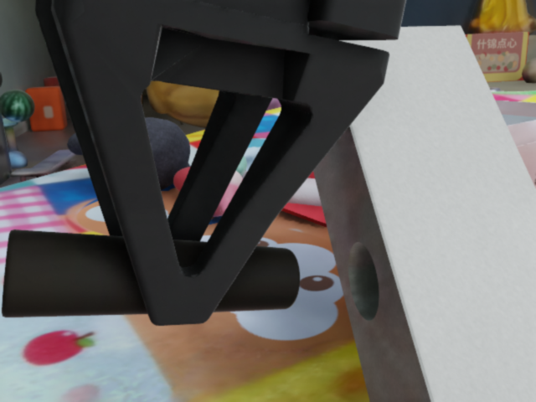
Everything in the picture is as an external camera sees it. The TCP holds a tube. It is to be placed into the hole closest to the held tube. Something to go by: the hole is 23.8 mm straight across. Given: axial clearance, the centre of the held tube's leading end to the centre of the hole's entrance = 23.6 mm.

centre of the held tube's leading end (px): [286, 278]
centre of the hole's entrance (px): [362, 281]
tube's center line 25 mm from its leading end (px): [206, 276]
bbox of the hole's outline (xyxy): [348, 242, 379, 320]
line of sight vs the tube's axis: 62°
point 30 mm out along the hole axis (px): [266, 293]
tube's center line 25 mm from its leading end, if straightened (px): [202, 288]
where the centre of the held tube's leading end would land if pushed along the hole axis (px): [361, 269]
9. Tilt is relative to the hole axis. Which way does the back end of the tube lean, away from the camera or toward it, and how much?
Toward the camera, 15 degrees.
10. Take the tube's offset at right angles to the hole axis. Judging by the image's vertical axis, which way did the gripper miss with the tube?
Up
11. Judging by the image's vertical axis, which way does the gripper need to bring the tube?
Down
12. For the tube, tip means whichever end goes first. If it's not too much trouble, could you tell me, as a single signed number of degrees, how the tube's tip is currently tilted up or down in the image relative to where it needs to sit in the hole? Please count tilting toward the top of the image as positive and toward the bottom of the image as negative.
-7°
